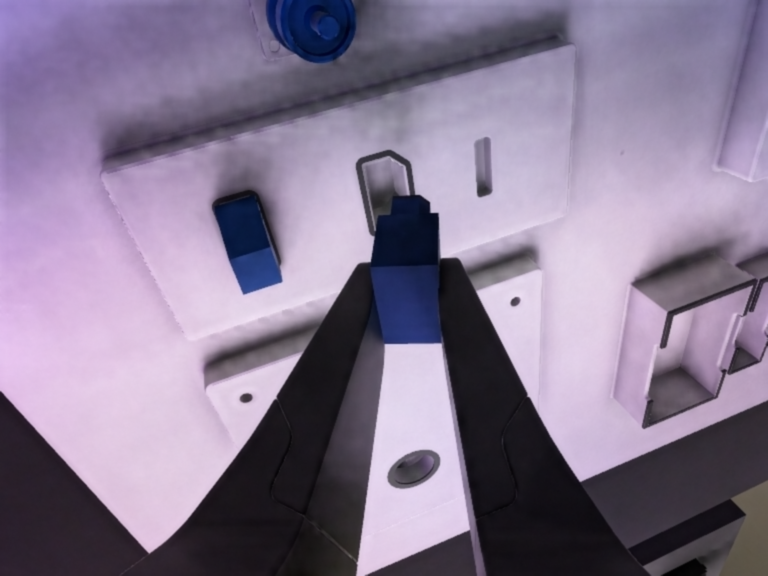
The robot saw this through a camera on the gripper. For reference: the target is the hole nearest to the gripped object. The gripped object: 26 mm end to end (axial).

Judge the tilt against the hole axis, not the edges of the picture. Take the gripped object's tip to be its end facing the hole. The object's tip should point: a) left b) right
a
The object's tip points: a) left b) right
b
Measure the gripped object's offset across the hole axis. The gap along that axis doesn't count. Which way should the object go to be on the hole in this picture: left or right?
right
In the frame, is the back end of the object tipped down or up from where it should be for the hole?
down
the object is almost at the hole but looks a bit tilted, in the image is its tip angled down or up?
its tip is angled up.
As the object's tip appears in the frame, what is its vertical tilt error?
Tip tilted up
